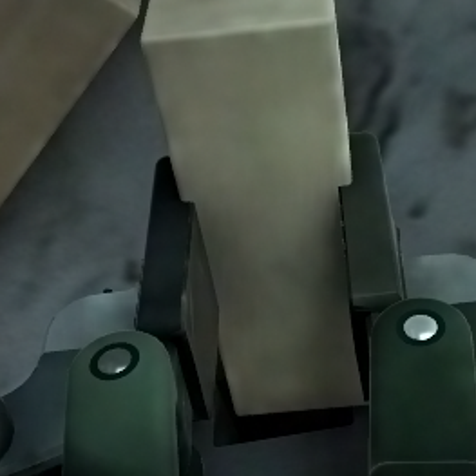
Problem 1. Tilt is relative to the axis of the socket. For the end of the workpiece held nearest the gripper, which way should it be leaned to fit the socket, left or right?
left
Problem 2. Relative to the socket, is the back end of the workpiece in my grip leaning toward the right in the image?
Yes
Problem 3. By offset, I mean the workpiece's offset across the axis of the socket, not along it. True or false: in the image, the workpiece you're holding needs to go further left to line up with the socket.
True
